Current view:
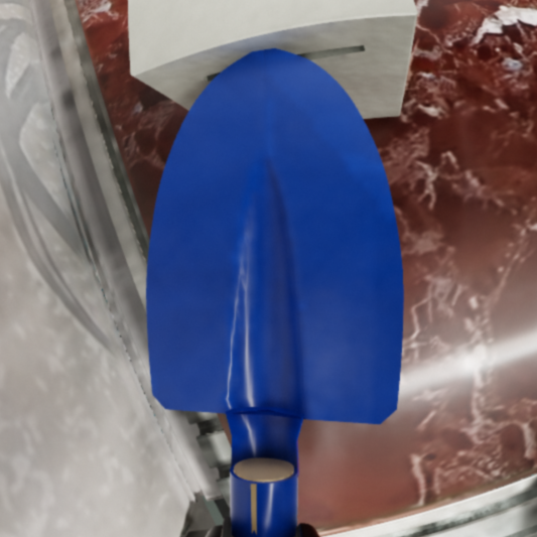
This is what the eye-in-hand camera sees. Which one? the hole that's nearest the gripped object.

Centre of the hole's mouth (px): (282, 61)
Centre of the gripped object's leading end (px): (263, 50)
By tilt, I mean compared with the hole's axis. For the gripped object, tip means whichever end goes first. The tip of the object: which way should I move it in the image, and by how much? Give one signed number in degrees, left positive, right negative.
6°
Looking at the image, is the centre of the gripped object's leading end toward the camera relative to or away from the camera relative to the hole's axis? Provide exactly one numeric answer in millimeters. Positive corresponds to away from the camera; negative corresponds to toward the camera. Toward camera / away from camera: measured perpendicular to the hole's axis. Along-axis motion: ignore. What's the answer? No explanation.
-8.8
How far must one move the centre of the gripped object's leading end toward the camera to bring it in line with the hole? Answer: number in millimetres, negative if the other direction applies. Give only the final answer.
-8.8
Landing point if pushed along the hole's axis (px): (263, 49)
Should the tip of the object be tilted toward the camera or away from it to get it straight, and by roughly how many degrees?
Toward the camera, 7°
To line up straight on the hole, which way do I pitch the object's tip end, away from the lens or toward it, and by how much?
Toward the lens, 7°
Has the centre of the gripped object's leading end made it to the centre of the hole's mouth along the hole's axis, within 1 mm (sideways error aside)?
Yes
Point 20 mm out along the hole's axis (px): (292, 122)
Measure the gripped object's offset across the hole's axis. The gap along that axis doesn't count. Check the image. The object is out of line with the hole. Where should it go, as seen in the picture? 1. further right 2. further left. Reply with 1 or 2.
1
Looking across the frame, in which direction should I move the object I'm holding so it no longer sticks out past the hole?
To the right.
